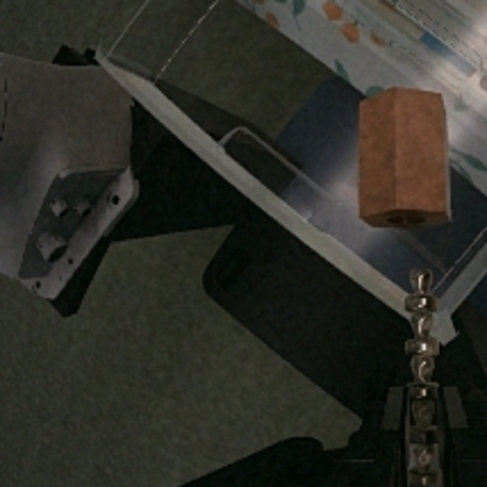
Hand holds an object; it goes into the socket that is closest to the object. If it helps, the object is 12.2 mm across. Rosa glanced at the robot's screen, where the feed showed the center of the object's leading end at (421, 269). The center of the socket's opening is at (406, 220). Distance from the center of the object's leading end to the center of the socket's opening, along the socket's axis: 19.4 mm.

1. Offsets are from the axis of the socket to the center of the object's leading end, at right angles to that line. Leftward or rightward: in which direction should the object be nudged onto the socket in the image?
Leftward
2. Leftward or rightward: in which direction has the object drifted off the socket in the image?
Rightward
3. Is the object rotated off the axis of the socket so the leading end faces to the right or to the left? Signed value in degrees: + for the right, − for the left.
+0.9
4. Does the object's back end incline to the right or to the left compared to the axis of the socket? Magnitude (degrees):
0.9° left
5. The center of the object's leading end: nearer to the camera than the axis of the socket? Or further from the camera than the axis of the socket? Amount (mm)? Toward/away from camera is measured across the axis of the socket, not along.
Unclear from this view: probably between 8.0 mm nearer and 8.0 mm further. I'd look again from closer, or from another side.
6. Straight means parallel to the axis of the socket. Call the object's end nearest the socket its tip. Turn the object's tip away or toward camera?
toward
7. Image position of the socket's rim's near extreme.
(406, 215)
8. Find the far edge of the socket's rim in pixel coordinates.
(406, 224)
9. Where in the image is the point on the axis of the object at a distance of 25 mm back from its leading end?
(422, 338)
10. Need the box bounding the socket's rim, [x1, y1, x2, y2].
[387, 215, 425, 224]
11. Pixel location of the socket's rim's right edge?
(425, 219)
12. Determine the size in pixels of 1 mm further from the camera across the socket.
0.6
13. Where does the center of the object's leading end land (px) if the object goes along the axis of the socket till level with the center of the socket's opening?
(419, 217)
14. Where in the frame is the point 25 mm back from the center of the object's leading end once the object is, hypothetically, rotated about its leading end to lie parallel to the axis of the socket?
(423, 338)
